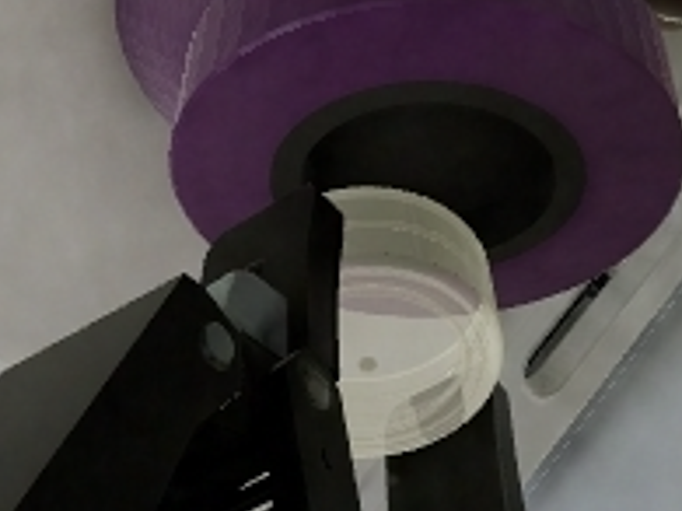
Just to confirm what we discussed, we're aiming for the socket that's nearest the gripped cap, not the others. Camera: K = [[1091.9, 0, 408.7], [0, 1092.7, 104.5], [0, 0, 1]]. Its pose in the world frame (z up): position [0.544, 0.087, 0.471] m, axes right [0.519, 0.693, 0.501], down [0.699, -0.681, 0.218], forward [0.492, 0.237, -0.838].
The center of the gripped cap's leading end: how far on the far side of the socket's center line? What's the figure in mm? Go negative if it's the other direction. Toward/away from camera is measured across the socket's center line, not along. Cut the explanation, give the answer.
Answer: -0.8

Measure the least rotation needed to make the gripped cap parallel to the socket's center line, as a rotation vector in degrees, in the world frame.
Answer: [12, 10, 6]

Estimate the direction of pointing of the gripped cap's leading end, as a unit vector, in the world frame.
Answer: [0.01, 0.51, -0.86]

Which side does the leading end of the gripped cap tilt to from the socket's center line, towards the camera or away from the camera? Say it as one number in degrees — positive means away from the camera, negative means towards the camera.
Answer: +16.6

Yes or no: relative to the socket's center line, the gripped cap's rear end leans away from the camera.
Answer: No

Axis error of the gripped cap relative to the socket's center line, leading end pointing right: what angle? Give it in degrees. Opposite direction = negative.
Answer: -3.7

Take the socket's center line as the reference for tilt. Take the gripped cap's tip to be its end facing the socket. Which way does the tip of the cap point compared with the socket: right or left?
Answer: Left
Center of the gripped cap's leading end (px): (363, 290)
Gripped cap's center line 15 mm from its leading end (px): (366, 352)
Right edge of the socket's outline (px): (555, 187)
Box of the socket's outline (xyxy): [300, 102, 556, 259]
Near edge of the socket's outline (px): (431, 102)
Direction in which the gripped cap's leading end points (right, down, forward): [-0.07, -0.53, 0.85]
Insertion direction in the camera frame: [0.00, -0.75, 0.66]
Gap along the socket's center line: 22.7 mm
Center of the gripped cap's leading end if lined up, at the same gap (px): (430, 292)
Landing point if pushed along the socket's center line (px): (366, 184)
